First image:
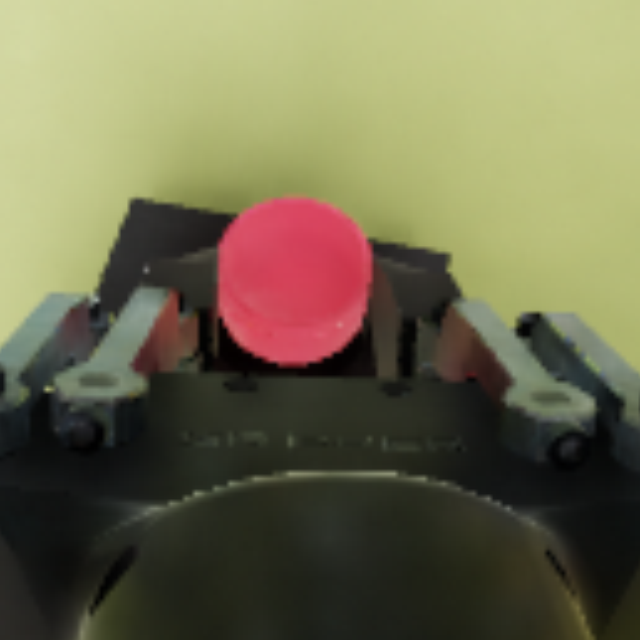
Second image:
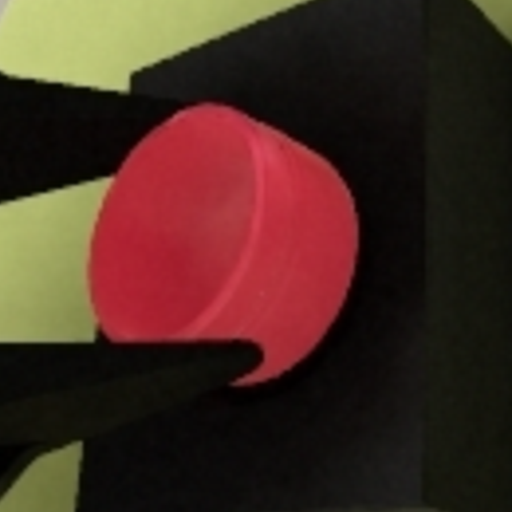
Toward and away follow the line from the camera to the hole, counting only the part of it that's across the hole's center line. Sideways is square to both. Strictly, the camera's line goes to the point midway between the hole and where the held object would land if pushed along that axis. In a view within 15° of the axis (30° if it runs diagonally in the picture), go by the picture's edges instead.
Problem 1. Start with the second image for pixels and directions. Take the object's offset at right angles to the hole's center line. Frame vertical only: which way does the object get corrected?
Toward the bottom
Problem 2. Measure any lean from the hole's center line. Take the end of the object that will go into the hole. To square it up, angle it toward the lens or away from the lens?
Away from the lens
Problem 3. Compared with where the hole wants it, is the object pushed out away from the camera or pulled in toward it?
Pulled in
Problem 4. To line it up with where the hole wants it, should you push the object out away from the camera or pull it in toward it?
Push out
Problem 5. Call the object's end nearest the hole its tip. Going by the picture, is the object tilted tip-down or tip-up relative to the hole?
tip-up
